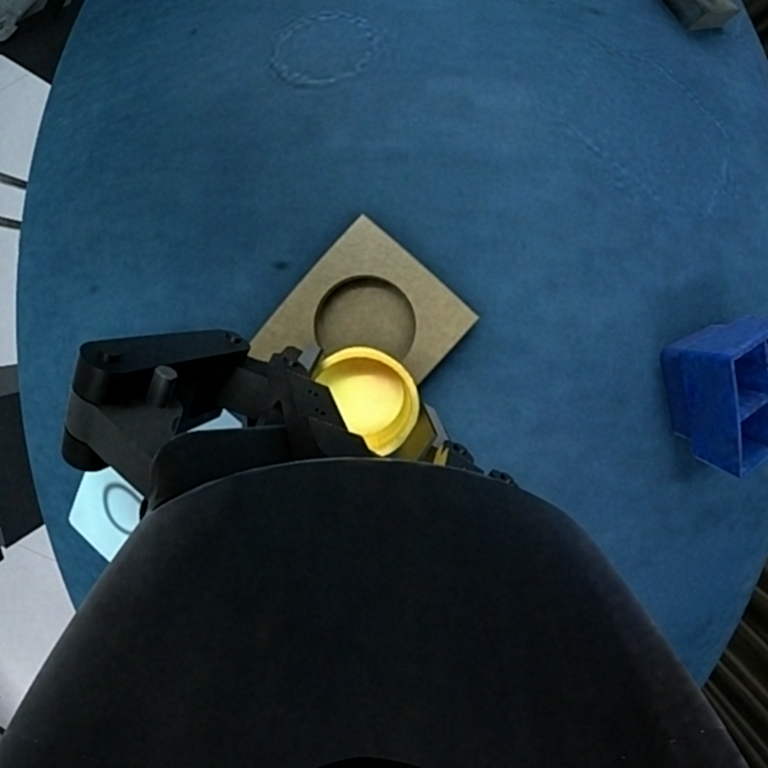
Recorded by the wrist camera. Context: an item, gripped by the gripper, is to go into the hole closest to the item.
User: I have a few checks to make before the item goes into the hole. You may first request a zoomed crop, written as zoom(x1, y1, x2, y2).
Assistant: zoom(190, 270, 540, 620)
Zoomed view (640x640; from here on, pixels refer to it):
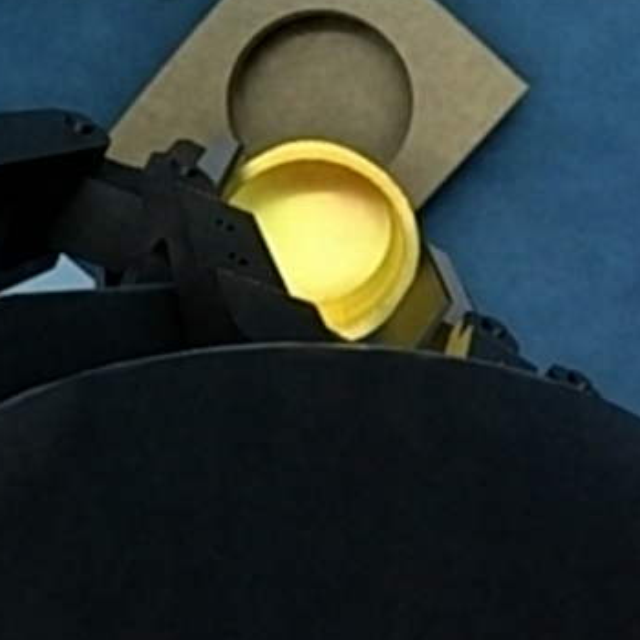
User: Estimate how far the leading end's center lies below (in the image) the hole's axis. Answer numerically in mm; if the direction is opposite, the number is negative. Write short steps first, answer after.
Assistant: Leading end at [311, 224], hole at [318, 102]
Gap along the axis ≈ 7.8 mm
Pushed straight in, it lands at [313, 219]
Its miss has a component of 117.6 px down in the image
Scale that way ≈ 4.03 px/mm
Offset = 117.6 / 4.03 = 29.2 mm
Final answer: 29.2
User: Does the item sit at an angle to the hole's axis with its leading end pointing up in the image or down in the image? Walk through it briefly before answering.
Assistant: Leading end at [311, 224]
10 mm back along its center line: [310, 239]
If it were straight, that would be at [307, 232]
The difference has a component of 7.3 px down in the image
At about 4.36 px/mm, that's 7.3 / 4.36 = 1.7 mm
Its rear end leans asin(1.7 / 10) = 10° that way, so its leading end points up in the image
Final answer: up
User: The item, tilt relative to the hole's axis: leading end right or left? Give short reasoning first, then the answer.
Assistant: Leading end at [311, 224]
10 mm back along its center line: [310, 239]
If it were straight, that would be at [307, 232]
The difference has a component of 2.7 px right
At about 4.41 px/mm, that's 2.7 / 4.41 = 0.6 mm
Its rear end leans asin(0.6 / 10) = 3° that way, so its leading end points left
Final answer: left
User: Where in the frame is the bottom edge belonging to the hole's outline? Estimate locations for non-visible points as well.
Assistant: [319, 196]
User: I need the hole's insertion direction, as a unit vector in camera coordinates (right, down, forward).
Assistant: [0.02, -0.14, 0.99]
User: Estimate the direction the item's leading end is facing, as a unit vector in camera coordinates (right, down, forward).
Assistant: [-0.04, -0.30, 0.95]
